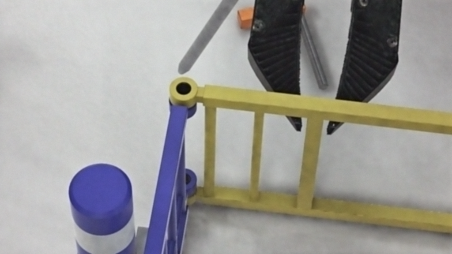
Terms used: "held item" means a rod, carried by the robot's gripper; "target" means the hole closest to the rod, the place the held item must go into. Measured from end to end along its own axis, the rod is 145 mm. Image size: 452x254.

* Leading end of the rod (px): (181, 71)
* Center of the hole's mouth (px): (183, 88)
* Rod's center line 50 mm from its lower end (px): (218, 17)
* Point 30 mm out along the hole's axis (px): (183, 53)
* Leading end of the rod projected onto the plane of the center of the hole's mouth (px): (181, 102)
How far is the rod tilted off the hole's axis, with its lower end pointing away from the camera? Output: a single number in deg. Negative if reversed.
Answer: 3.3
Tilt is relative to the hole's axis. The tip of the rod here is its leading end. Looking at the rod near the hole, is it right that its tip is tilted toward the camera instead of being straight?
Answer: No
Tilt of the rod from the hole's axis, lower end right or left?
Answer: Left
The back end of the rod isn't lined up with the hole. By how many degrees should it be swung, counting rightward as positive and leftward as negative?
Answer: -19.8°
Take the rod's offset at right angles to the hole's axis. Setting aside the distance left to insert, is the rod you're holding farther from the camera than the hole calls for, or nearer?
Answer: Nearer
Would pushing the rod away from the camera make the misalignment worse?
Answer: No
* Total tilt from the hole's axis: 20.1°
